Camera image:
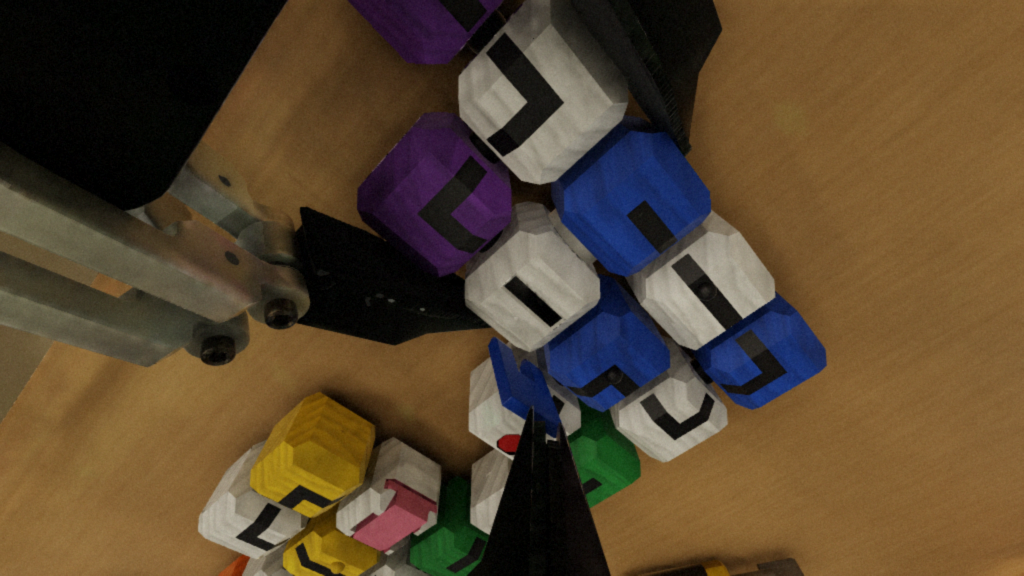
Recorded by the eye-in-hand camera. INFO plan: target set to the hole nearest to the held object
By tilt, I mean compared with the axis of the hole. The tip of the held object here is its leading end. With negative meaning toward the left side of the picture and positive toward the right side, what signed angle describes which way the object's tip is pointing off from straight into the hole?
-8.0°
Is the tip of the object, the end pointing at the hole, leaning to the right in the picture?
No
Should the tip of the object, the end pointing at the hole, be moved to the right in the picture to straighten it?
Yes
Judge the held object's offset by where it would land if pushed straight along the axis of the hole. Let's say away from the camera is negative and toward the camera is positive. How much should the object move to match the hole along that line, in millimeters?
+9.7 mm
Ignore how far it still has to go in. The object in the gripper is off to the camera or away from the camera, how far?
Away from the camera, 9.7 mm.
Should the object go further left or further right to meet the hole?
right
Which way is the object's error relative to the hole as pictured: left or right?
Left
